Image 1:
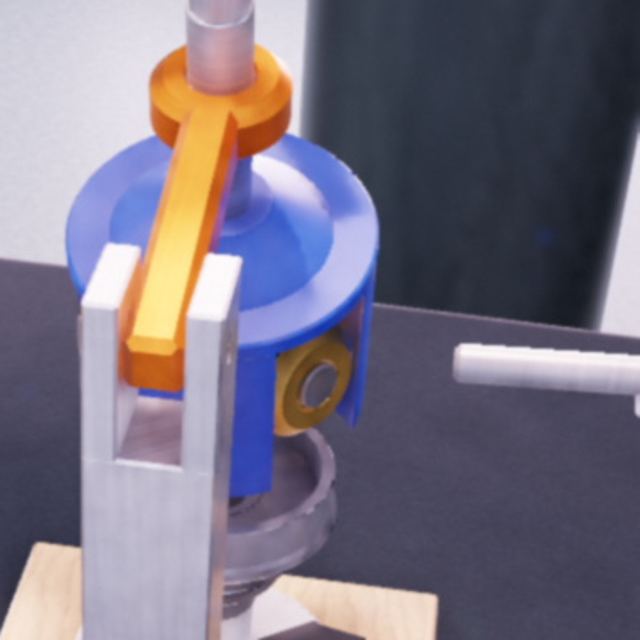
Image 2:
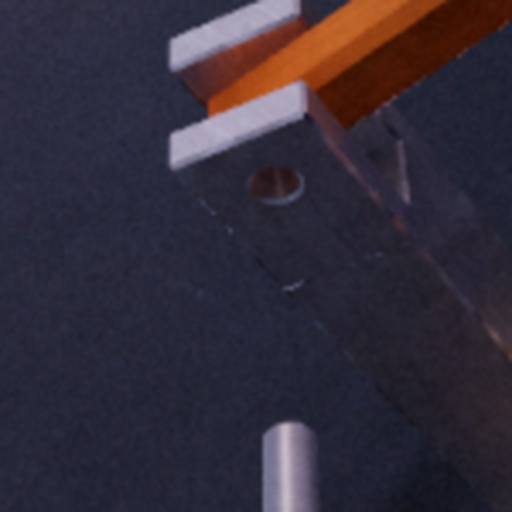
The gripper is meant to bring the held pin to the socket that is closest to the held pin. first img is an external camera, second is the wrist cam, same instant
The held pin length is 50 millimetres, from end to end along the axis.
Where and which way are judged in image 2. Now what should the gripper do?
Swing the held pin's back end 3° away from the camera, pivoting on its leading end. Shift the held pin 0.6 mm away from the camera. Then push it straight in.
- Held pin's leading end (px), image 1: (453, 362)
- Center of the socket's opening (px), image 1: (230, 341)
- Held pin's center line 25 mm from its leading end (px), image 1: (620, 374)
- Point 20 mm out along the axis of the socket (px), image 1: (356, 355)
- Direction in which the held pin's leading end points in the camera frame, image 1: [-0.98, -0.08, 0.20]
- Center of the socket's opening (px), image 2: (275, 184)
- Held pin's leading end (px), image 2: (290, 432)
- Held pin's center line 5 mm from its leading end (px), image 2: (290, 472)
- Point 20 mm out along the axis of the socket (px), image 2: (281, 320)
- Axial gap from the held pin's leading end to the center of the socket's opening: 35.1 mm
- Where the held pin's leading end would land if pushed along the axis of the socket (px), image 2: (278, 181)
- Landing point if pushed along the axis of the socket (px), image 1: (230, 336)
